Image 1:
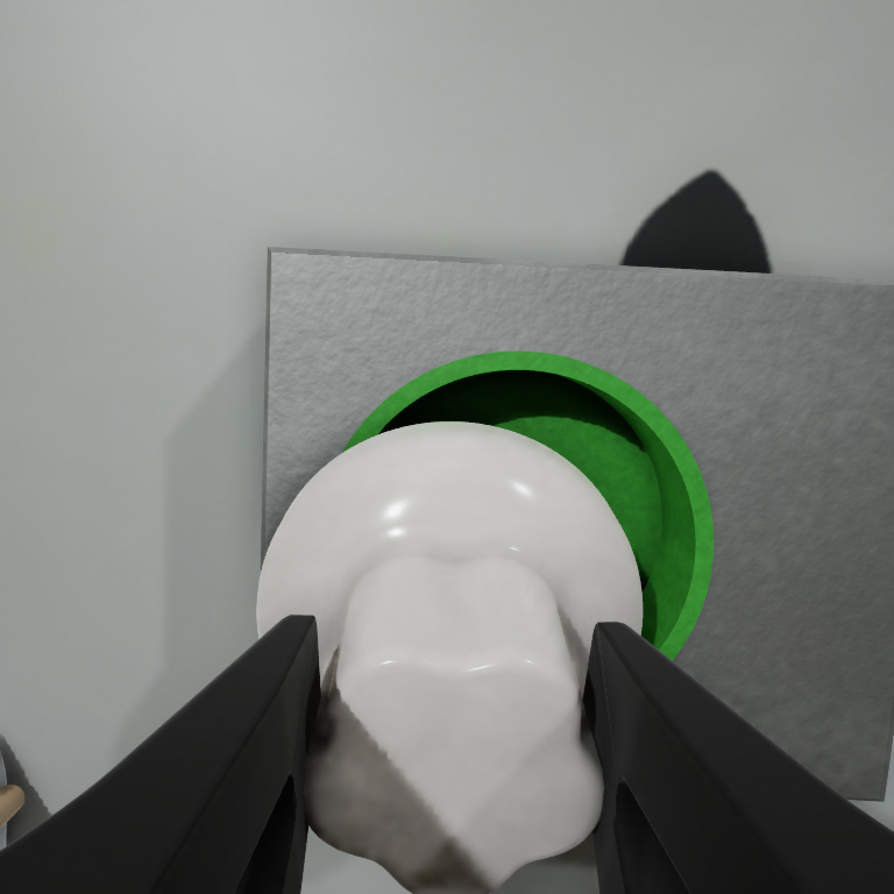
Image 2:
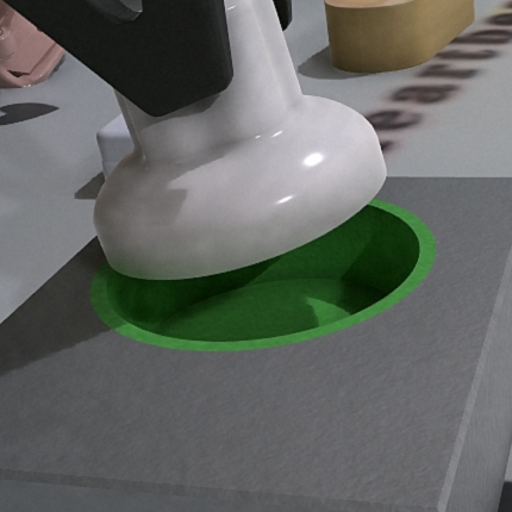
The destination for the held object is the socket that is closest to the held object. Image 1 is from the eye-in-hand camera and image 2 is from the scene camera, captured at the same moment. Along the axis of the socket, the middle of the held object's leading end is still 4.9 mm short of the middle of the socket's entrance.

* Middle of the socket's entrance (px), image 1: [515, 550]
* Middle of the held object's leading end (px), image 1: [449, 595]
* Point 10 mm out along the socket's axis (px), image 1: [521, 570]
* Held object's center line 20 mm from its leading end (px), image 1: [451, 680]
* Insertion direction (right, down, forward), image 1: [0.01, -0.13, 0.99]
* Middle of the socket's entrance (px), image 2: [263, 260]
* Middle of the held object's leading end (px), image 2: [247, 209]
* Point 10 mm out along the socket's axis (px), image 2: [255, 204]
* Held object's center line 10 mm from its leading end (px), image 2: [229, 156]
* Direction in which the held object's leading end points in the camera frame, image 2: [0.26, 0.89, 0.38]
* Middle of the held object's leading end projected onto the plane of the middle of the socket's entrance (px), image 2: [251, 235]
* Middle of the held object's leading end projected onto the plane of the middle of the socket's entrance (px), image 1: [449, 584]
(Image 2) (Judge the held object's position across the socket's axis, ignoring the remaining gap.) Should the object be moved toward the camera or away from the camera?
toward the camera
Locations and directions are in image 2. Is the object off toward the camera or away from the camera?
away from the camera
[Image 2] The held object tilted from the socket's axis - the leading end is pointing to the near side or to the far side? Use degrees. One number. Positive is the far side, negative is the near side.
-3
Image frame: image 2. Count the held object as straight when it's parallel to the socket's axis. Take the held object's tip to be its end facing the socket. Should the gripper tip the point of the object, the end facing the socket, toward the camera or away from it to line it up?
Away from it
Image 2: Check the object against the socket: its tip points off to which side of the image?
Right
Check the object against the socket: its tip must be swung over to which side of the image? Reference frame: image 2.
Left
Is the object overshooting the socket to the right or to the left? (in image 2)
left
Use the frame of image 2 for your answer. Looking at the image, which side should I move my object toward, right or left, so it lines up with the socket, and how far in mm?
Right, 1.4 mm
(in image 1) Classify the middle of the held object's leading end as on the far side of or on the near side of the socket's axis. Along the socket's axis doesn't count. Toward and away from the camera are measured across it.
Far side
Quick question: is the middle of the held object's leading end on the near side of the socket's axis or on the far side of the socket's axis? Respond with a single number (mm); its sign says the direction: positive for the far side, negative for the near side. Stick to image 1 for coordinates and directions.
3.7
